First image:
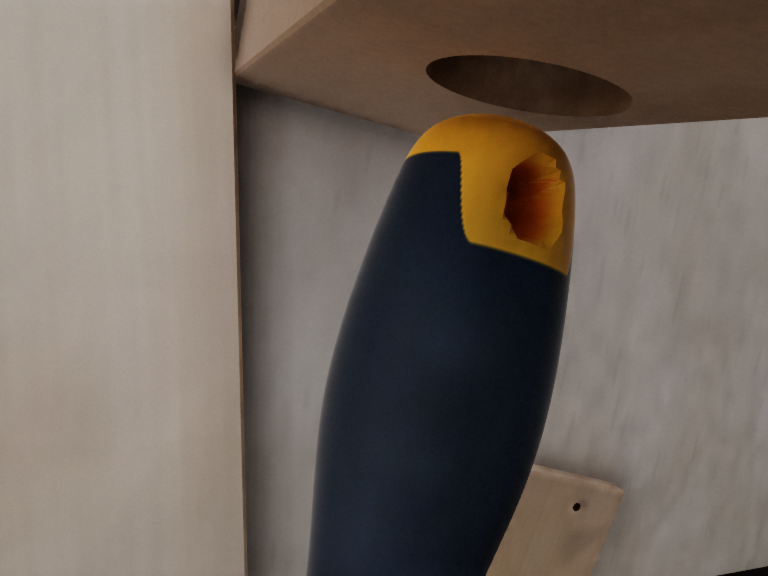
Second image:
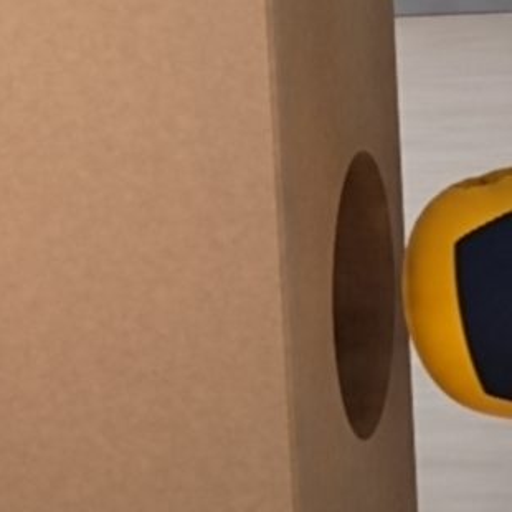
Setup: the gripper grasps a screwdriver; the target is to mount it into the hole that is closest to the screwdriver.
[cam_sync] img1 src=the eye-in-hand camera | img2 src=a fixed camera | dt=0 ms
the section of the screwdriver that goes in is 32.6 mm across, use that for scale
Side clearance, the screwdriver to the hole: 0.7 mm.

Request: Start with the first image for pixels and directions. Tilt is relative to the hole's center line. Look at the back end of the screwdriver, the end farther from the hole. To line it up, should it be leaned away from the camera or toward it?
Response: Away
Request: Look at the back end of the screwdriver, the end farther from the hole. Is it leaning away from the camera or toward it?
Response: Toward it
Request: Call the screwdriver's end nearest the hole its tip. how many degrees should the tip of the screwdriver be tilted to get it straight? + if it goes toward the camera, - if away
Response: +11°
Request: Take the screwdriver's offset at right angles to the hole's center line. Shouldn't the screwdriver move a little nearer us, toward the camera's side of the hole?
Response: No
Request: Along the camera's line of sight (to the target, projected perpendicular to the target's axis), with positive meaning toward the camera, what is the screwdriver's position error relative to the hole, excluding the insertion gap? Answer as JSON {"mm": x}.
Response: {"mm": 0.8}
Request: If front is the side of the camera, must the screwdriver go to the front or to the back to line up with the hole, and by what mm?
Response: To the back, 0.8 mm.
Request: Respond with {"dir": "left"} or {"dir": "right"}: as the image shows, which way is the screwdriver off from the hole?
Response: {"dir": "left"}
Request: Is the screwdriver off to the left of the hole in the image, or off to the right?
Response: It's off to the left.
